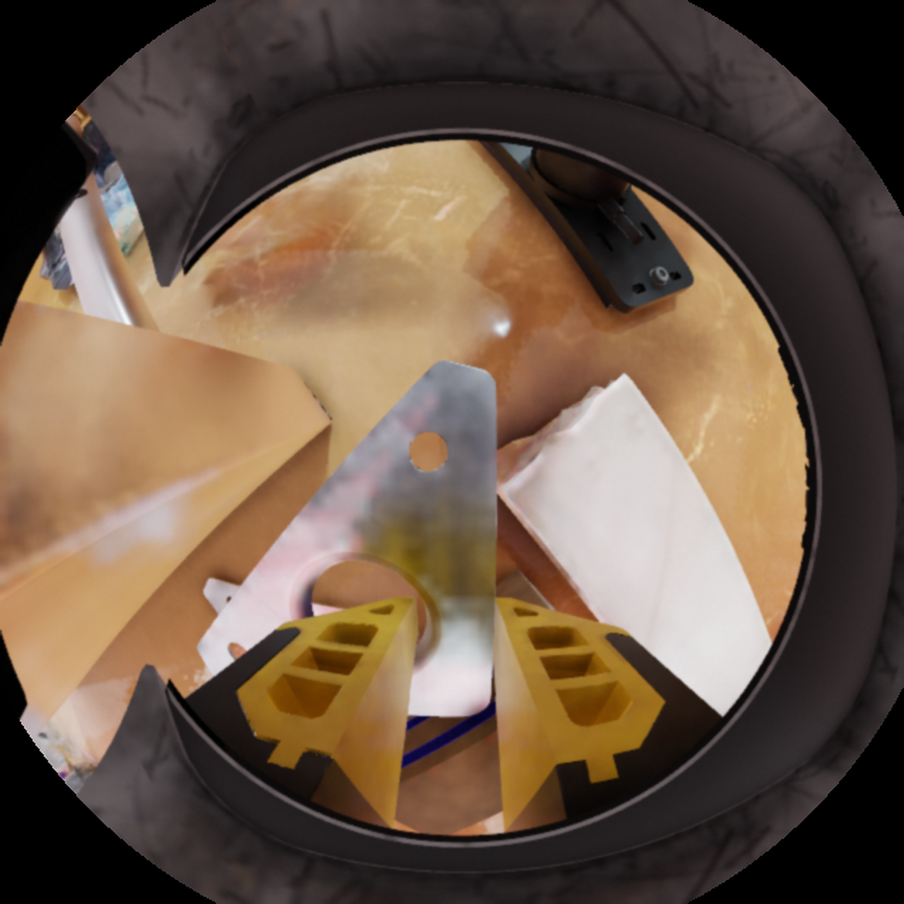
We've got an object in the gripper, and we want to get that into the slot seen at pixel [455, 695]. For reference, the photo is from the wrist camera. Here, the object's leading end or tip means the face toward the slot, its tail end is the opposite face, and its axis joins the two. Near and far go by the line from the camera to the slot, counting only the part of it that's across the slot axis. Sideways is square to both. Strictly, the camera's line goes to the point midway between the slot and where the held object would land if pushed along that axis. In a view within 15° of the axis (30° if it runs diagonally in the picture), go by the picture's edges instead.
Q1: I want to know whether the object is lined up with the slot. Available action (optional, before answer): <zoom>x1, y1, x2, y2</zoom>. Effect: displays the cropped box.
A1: <zoom>190, 370, 720, 900</zoom>
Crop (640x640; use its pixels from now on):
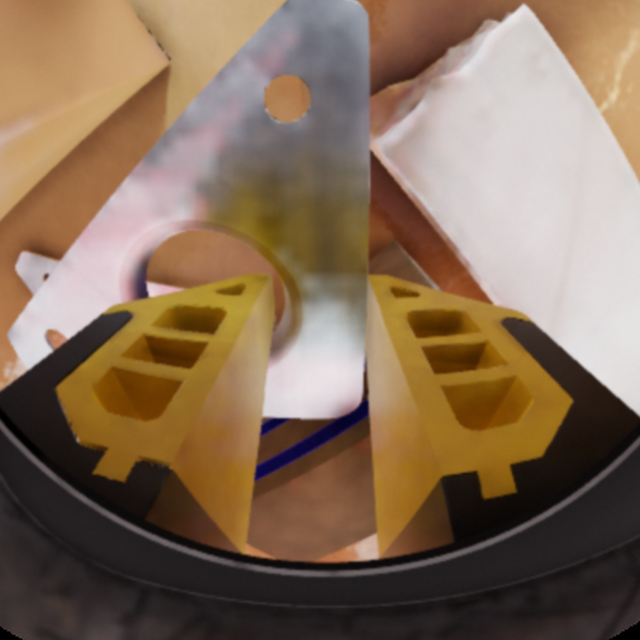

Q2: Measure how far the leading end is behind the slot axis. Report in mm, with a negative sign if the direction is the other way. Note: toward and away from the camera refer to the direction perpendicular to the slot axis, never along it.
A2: -24.8

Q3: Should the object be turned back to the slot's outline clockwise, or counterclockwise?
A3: counterclockwise

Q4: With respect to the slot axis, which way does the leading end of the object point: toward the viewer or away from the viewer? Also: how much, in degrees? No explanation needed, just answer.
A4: Away, 1°

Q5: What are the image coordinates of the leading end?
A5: (351, 410)

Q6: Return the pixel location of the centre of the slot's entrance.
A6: (320, 393)

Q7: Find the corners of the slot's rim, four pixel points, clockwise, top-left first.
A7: (257, 427), (387, 338), (391, 348), (256, 438)

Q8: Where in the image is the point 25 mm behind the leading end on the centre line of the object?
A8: (279, 362)

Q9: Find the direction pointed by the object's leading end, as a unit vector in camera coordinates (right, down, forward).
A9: [0.72, 0.70, 0.04]

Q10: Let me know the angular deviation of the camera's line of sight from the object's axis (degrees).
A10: 57°

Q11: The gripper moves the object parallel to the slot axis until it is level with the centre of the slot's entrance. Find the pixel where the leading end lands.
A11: (357, 415)

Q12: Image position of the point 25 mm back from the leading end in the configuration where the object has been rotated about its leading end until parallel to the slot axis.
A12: (285, 354)
